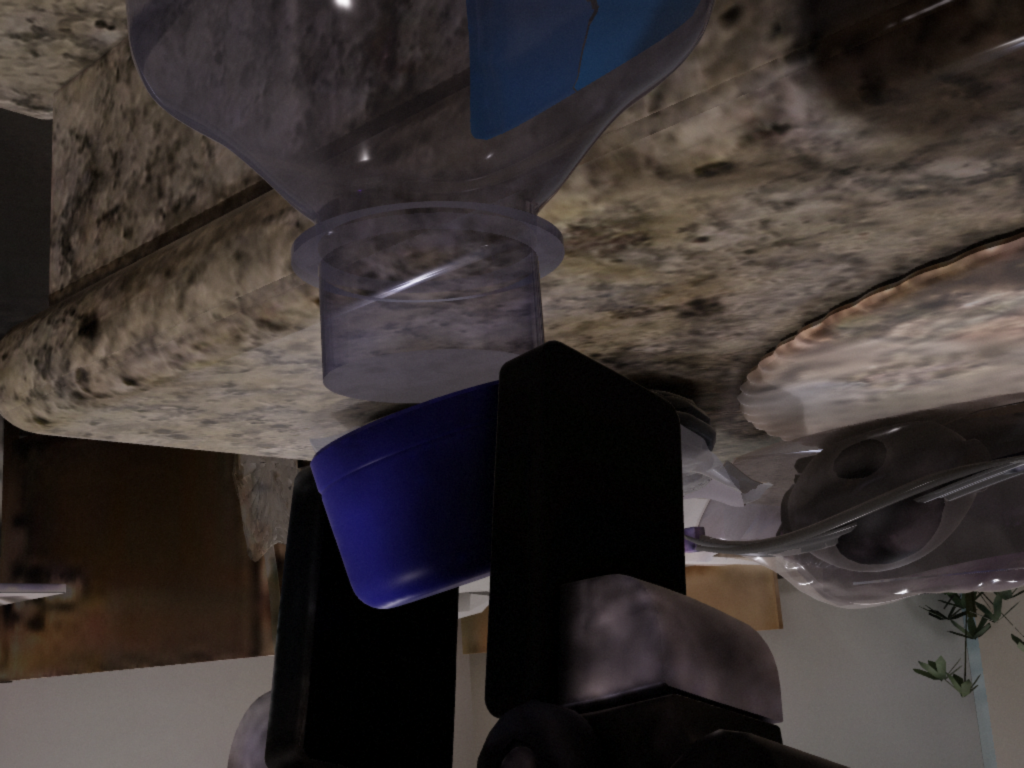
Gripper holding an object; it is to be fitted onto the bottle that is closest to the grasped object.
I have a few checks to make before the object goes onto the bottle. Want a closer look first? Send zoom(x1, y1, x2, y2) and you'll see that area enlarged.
zoom(220, 250, 700, 730)
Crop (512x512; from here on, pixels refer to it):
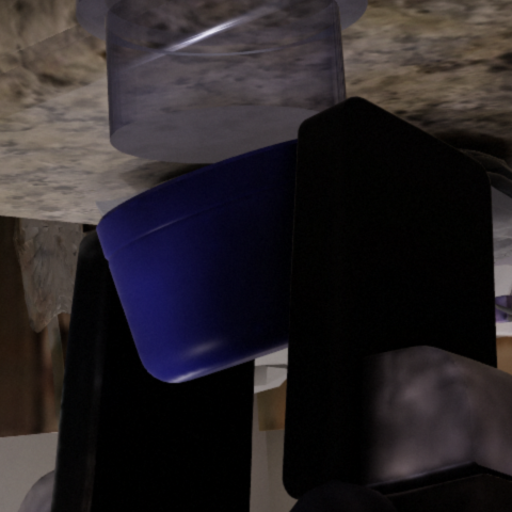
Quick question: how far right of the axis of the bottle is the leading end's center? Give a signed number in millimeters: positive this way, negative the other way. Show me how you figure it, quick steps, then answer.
Leading end at [234, 180], bottle at [230, 137]
Gap along the axis ≈ 4.9 mm
Pushed straight on, it lands at [231, 136]
Its miss has a component of 1.8 px right
Scale that way ≈ 9.26 px/mm
Offset = 1.8 / 9.26 = 0.2 mm
Answer: 0.2
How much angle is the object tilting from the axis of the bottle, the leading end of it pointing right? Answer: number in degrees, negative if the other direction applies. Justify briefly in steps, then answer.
Leading end at [234, 180]
10 mm back along its center line: [264, 268]
If it were straight, that would be at [239, 273]
The difference has a component of 25.2 px right
At about 9.48 px/mm, that's 25.2 / 9.48 = 2.7 mm
Its back end leans asin(2.7 / 10) = 16° that way, so its leading end points left
Answer: -16
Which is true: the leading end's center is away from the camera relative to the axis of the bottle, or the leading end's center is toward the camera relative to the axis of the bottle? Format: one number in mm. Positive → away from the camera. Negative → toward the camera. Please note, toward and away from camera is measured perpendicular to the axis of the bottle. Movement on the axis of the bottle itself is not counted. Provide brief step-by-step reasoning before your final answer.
Leading end at [234, 180], bottle at [230, 137]
Gap along the axis ≈ 4.9 mm
Pushed straight on, it lands at [231, 136]
Its miss has a component of 1.1 px toward the camera
Scale that way ≈ 2.24 px/mm
Offset = 1.1 / 2.24 = 0.5 mm
Answer: -0.5
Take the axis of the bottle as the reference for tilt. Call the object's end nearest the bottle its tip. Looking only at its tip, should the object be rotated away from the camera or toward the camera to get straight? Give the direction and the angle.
Away from the camera, 3°
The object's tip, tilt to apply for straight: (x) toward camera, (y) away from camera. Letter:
y
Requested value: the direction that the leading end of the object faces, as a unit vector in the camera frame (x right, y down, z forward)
[-0.33, -0.93, 0.16]
